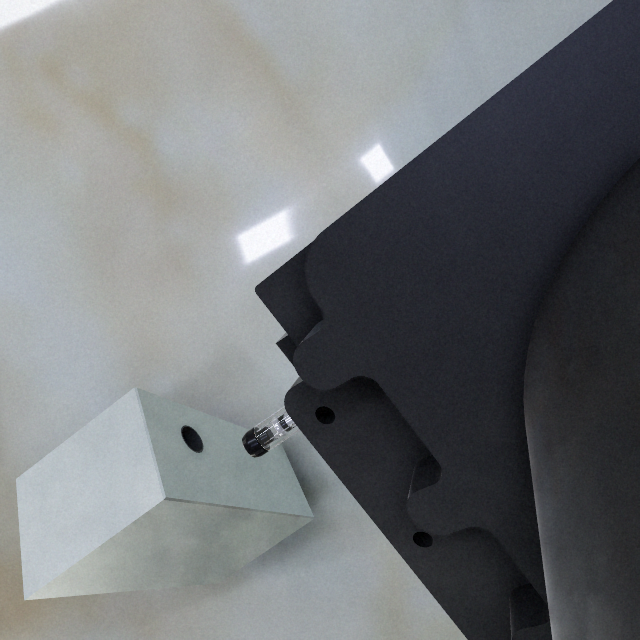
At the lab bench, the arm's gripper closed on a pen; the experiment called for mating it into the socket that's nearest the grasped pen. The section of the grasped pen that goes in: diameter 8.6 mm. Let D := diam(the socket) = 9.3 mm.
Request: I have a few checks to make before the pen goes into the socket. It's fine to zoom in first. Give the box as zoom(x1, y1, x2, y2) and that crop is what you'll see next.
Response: zoom(170, 390, 340, 560)
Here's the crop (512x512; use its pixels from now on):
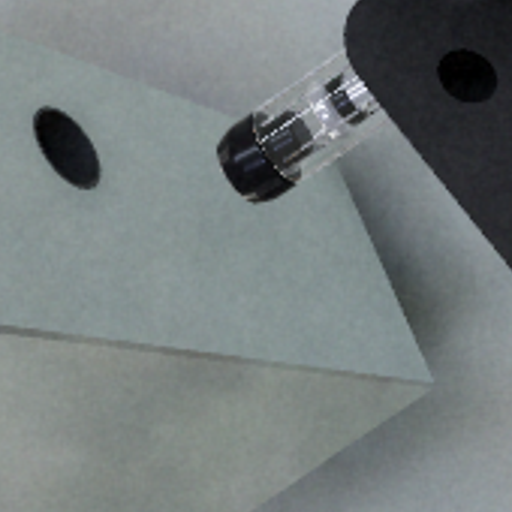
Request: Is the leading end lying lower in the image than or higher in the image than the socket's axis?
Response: lower
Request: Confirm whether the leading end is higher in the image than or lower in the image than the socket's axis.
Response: lower
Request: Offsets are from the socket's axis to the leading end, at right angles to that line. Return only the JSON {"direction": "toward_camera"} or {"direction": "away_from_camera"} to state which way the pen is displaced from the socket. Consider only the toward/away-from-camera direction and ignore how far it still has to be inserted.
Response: {"direction": "toward_camera"}
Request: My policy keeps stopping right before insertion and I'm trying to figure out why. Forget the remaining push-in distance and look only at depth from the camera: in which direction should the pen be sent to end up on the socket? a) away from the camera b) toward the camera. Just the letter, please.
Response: a
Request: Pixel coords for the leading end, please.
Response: (237, 173)
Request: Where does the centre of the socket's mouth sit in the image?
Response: (67, 147)
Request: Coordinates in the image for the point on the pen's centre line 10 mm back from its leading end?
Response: (317, 119)
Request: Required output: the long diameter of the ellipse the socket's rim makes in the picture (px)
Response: 86 px
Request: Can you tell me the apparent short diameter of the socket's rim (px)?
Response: 43 px
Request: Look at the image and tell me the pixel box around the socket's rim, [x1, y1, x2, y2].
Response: [36, 110, 97, 185]
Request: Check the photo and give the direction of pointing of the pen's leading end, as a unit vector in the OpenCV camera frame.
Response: [-0.81, 0.57, 0.11]
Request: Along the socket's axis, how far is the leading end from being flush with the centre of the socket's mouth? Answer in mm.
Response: 16.7 mm
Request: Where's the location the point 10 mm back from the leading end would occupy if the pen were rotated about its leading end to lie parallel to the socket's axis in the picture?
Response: (315, 117)
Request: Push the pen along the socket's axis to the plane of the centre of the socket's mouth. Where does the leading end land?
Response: (111, 263)
